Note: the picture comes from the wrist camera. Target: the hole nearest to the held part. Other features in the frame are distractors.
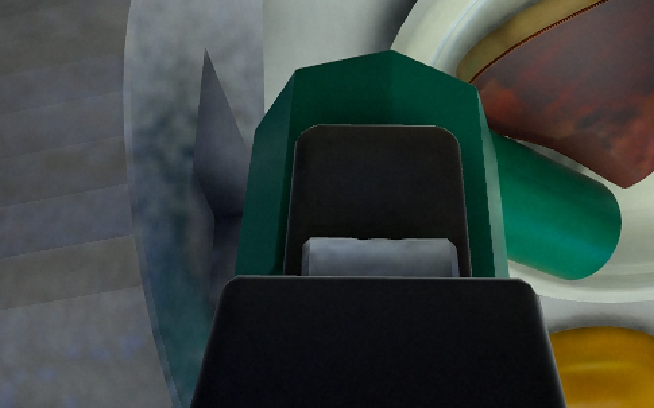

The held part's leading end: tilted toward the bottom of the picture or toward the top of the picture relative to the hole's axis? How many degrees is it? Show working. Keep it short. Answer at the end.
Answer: Leading end at (258, 252)
30 mm back along its center line: (445, 220)
If it were straight, that would be at (447, 219)
The difference has a component of 0.6 px toward the bottom of the picture
At about 6.62 px/mm, that's 0.6 / 6.62 = 0.1 mm
Its rear end leans asin(0.1 / 30) = 0° that way
=> 0°
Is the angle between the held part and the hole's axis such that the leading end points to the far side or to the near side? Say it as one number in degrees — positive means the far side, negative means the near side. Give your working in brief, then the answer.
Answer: If it were straight, the held part would be seen about 77° from end-on
It's seen about 71° from end-on
Its rear end leans 77 - 71 = 6° to the near side, so its leading end points to the far side
=> 6
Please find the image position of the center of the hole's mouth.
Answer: (235, 226)
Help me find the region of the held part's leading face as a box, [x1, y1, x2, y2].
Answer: [221, 122, 287, 398]
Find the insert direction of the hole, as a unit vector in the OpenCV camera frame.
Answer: [-0.98, 0.19, 0.11]
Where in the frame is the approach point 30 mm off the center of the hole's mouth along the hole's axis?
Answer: (421, 192)
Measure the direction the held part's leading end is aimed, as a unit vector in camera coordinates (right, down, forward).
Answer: [-0.96, 0.20, 0.21]
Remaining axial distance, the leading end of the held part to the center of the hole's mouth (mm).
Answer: 3.1 mm
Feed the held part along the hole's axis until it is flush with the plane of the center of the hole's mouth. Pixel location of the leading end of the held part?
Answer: (239, 255)
